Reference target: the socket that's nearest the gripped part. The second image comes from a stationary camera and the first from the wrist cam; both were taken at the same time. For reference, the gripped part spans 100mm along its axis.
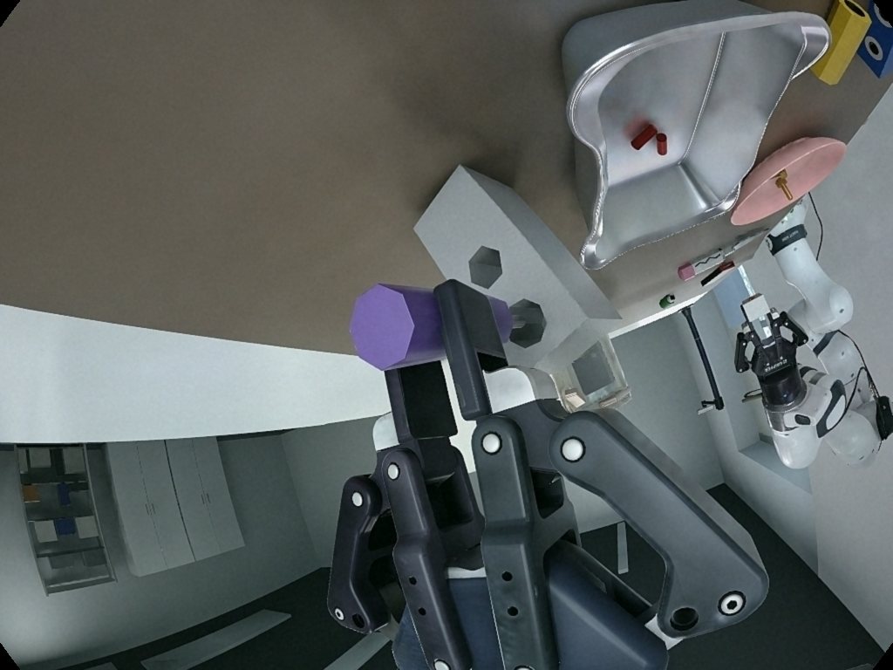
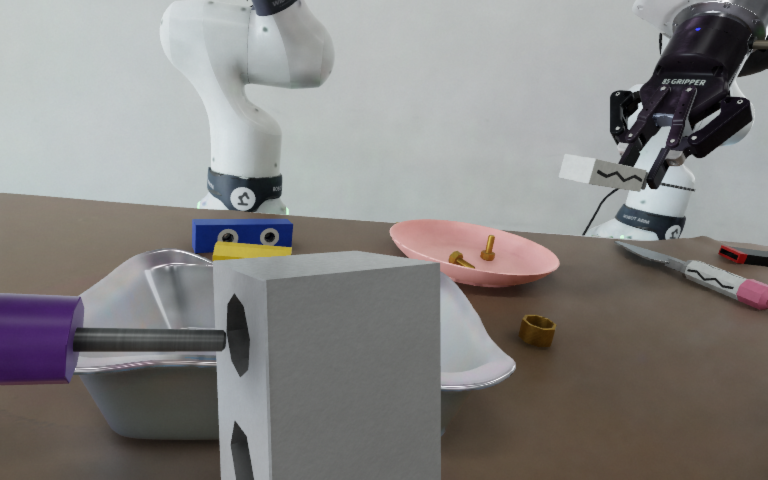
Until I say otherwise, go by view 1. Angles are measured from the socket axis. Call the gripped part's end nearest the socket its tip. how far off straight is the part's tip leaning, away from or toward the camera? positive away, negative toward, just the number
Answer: +12.1°

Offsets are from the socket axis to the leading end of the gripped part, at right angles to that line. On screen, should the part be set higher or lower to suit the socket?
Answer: lower

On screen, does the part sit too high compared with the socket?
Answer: Yes
